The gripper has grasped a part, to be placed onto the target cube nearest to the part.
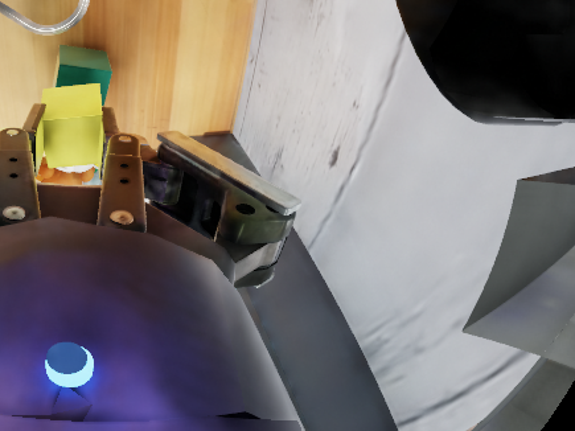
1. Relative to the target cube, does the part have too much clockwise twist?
No.
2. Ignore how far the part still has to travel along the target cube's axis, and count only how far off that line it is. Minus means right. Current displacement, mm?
4.5 mm
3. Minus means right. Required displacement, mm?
-4.5 mm
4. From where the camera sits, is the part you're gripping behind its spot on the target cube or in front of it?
Behind
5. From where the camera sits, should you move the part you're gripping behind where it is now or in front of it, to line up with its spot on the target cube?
In front
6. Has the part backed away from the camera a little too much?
Yes
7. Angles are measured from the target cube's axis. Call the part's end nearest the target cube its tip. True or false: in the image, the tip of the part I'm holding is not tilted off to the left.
True
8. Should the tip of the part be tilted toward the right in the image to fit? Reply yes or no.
no
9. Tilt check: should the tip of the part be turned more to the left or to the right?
left
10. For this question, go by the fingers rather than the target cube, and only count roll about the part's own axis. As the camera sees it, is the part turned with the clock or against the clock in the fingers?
against
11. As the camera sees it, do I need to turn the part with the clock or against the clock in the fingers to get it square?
with
